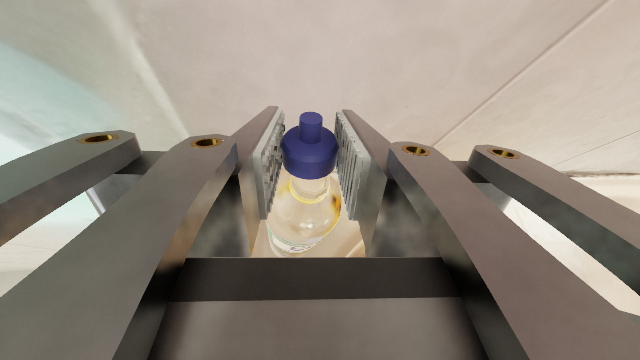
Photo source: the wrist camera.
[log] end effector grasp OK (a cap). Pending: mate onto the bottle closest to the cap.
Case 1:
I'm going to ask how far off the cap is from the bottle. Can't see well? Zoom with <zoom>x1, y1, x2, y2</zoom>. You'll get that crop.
<zoom>240, 100, 380, 240</zoom>
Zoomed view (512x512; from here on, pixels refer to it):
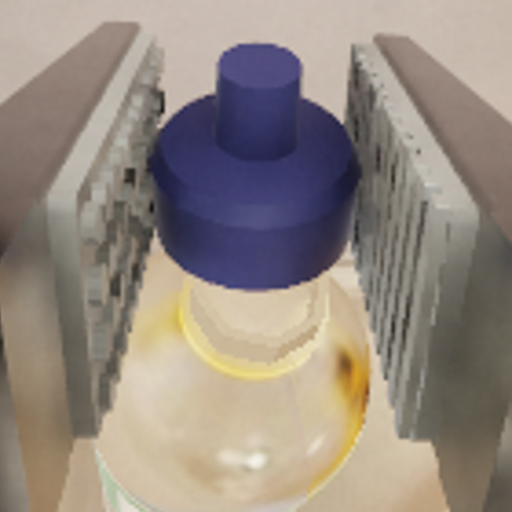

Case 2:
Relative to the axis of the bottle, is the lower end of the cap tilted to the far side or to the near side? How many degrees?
Near side, 15°

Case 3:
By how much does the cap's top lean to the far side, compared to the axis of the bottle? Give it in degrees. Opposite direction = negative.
15

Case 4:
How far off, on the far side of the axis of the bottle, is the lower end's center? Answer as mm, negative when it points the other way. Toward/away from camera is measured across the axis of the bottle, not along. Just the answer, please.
2

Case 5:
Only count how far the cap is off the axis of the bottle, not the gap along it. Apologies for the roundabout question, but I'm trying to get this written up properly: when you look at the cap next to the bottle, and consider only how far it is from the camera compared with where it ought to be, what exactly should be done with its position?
Move it closer to the camera

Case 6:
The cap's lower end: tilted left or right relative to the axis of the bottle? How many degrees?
Right, 10°

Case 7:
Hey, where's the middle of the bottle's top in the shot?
[263, 281]

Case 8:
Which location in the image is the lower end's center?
[254, 218]

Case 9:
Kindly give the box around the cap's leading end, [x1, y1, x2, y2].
[154, 156, 351, 292]

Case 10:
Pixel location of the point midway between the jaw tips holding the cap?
[256, 123]

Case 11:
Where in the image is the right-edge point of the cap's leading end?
[351, 235]

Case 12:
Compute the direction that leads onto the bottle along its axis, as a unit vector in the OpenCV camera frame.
[-0.18, 0.42, 0.89]

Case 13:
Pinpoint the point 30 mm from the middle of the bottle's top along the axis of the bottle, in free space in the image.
[305, 157]

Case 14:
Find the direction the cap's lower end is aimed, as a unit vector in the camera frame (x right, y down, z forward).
[-0.06, 0.67, 0.74]

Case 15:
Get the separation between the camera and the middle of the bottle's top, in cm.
10.7 cm

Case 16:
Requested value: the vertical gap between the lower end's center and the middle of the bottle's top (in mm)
12 mm

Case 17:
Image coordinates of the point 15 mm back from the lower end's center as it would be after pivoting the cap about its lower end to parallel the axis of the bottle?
[272, 149]

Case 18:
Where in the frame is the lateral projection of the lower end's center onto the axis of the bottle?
[276, 242]

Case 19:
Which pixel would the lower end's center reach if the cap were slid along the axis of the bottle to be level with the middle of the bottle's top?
[243, 260]
